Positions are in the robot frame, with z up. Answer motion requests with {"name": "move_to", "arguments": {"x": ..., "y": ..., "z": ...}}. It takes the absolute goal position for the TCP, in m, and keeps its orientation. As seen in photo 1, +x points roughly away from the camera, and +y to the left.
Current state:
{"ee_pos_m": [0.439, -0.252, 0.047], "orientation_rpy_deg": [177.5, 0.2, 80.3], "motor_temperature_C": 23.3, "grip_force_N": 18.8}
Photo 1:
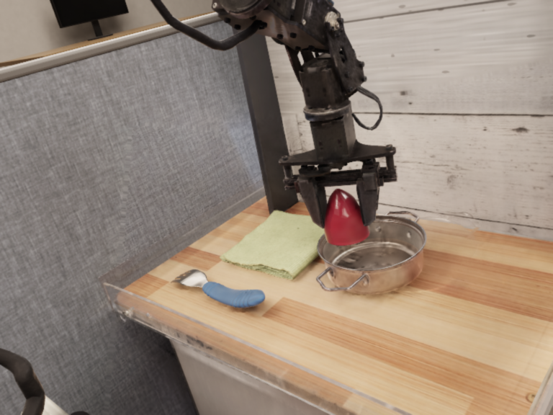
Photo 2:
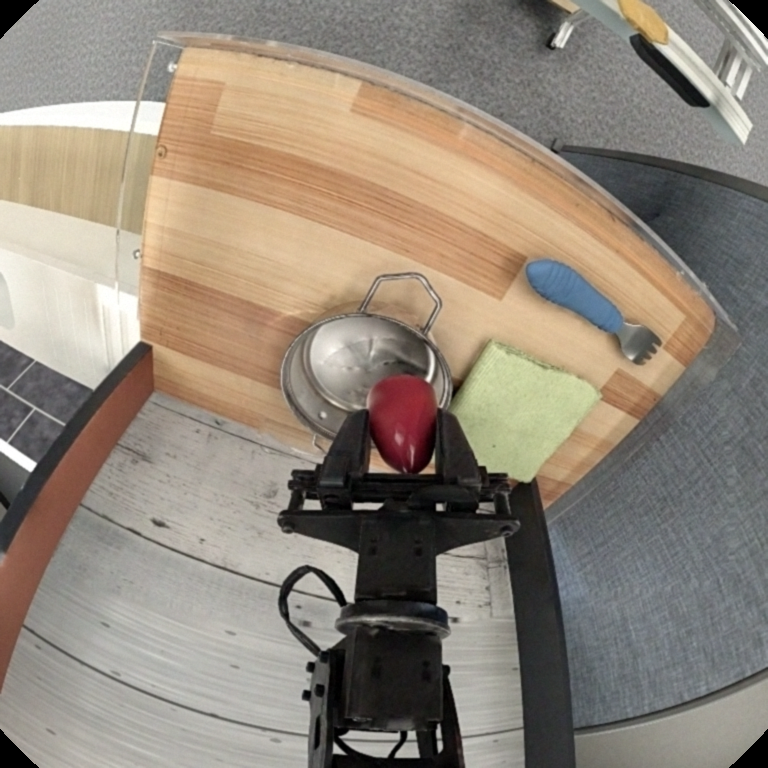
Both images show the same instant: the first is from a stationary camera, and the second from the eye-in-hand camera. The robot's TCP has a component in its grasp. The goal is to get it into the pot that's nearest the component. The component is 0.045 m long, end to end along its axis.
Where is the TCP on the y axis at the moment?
-0.252
